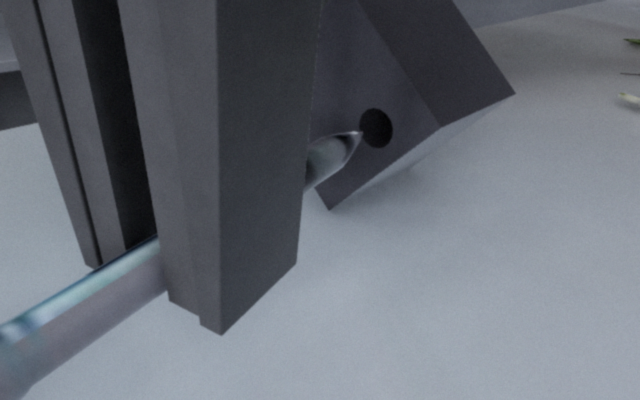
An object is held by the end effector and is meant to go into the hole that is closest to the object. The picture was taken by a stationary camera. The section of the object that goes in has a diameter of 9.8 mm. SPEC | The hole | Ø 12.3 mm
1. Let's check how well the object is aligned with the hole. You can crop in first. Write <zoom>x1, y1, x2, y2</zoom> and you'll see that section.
<zoom>290, 60, 430, 200</zoom>
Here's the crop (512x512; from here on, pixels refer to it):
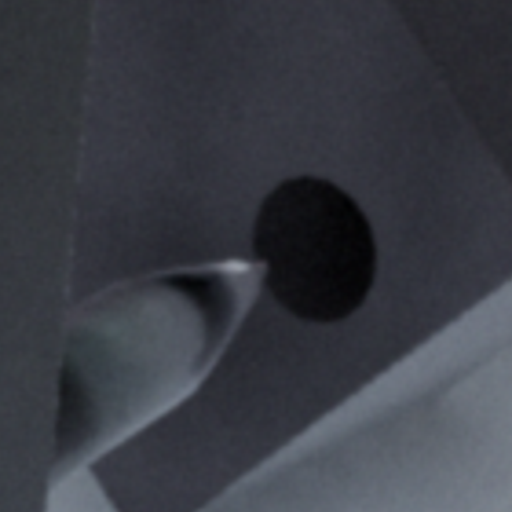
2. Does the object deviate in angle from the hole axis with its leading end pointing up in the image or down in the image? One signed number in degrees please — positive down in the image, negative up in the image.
-6
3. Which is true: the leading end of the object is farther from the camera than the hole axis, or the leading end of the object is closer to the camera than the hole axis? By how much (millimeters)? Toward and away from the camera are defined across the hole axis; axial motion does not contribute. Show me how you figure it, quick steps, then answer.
Leading end at [263, 267], hole at [313, 250]
Gap along the axis ≈ 7.3 mm
Pushed straight in, it lands at [315, 247]
Its miss has a component of 3.1 px closer to the camera
Scale that way ≈ 9.58 px/mm
Offset = 3.1 / 9.58 = 0.3 mm
So: closer, 0.3 mm
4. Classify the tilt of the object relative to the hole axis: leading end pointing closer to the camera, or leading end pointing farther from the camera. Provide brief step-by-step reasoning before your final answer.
If it were straight, the object would be seen about 39° from end-on
It's seen about 32° from end-on
Its tail end leans 39 - 32 = 7° closer to the camera, so its leading end points farther from the camera
So: farther
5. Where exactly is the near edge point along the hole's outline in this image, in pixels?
[371, 228]
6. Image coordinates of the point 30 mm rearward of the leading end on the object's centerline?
[65, 394]
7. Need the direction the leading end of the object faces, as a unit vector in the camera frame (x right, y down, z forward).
[0.51, -0.39, 0.76]
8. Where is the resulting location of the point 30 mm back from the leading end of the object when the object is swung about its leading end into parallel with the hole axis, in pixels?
[8, 366]
